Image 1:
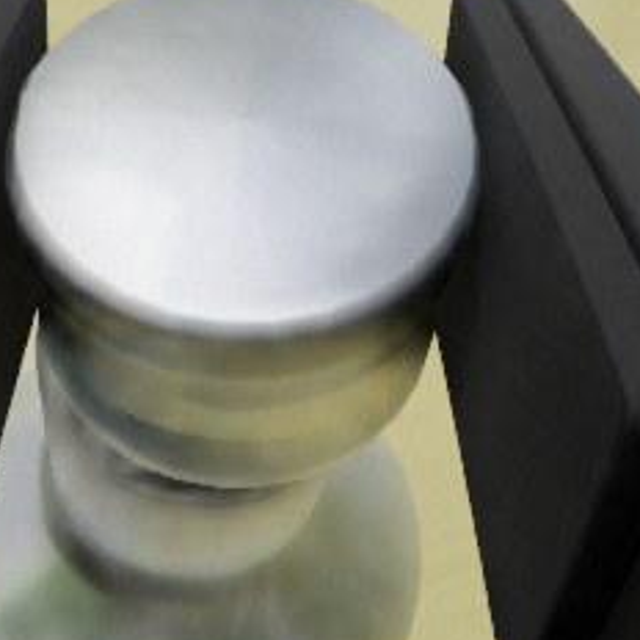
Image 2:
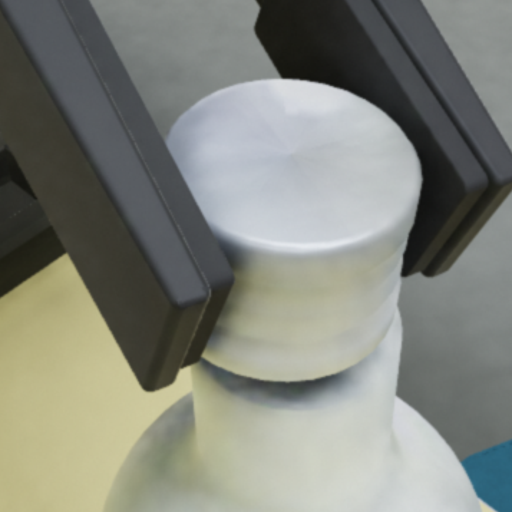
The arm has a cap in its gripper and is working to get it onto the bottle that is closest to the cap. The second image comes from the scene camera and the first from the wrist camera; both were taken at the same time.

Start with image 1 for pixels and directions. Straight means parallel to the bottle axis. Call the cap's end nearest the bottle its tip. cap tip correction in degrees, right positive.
-4
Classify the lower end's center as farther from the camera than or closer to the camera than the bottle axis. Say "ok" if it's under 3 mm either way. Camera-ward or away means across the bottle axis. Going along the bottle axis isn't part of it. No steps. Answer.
ok
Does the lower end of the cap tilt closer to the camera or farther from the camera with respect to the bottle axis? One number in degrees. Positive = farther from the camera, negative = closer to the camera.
-1
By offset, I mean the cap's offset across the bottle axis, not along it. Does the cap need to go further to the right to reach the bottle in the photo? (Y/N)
N
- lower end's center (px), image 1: (236, 316)
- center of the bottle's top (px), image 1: (203, 346)
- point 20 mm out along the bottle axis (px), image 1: (224, 204)
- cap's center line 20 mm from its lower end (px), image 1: (244, 145)
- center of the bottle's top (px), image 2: (294, 324)
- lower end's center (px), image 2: (276, 292)
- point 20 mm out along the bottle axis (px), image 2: (295, 211)
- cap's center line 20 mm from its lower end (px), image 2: (289, 170)
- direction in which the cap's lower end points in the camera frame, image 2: [-0.03, 0.74, 0.67]
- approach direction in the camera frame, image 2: [0.04, 0.74, 0.68]
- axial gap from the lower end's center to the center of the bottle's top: 6.6 mm
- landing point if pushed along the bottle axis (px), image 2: (277, 326)
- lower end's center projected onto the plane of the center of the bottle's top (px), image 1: (228, 356)
